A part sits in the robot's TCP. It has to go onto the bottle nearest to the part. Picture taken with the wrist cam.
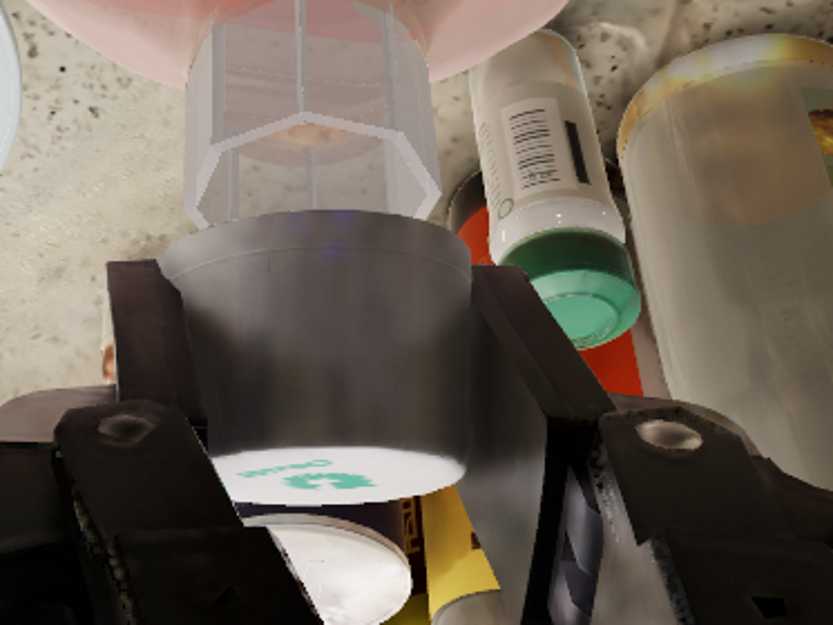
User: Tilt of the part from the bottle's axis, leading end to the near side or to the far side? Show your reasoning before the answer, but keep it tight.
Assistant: If it were straight, the part would be seen about 50° from end-on
It's seen about 71° from end-on
Its tail end leans 71 - 50 = 21° to the far side, so its leading end points to the near side
Answer: near side
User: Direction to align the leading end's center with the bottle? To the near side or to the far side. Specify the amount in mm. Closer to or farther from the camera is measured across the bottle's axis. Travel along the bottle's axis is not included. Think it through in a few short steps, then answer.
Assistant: Leading end at [310, 263], bottle at [309, 201]
Gap along the axis ≈ 6.6 mm
Pushed straight on, it lands at [308, 216]
Its miss has a component of 14.7 px to the far side
Scale that way ≈ 6.13 px/mm
Offset = 14.7 / 6.13 = 2.4 mm
Answer: 2.4 mm to the near side
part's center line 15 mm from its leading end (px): [316, 400]
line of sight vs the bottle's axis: 48°
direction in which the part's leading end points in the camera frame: [0.02, -0.95, 0.32]
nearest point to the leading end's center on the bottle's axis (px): [311, 248]
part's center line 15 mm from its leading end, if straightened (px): [314, 377]
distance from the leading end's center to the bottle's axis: 2.4 mm
